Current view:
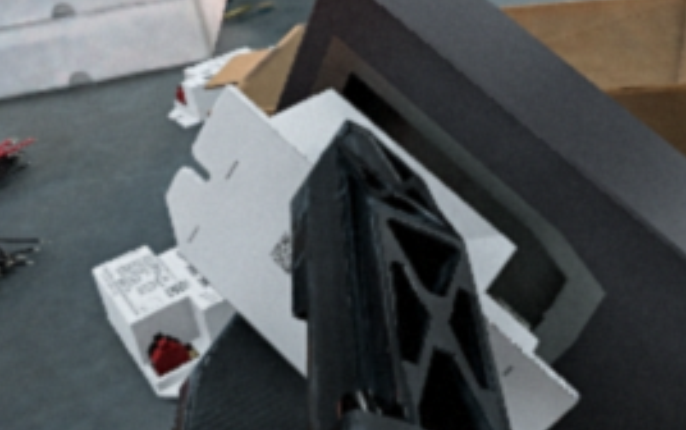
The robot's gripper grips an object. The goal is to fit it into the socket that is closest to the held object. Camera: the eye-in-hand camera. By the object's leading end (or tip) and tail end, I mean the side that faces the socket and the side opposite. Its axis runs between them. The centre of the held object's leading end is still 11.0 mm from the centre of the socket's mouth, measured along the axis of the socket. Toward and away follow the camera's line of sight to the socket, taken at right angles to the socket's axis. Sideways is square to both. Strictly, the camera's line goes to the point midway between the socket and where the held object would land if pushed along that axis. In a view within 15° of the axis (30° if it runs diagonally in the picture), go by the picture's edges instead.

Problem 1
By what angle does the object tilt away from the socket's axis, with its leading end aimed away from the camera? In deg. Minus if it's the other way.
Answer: 16

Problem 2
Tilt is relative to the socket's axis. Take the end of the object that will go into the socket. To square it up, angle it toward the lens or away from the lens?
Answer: Toward the lens

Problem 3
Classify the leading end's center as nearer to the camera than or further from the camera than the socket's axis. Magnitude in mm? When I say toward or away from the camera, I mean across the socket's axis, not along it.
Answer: nearer, 0.7 mm

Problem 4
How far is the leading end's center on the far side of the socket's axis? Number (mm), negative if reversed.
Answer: -0.7
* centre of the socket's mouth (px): (424, 224)
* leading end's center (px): (396, 246)
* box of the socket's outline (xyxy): [301, 70, 584, 369]
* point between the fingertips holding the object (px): (312, 213)
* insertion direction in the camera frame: [0.62, -0.39, 0.68]
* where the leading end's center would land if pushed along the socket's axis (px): (425, 221)
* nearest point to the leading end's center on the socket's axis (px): (395, 249)
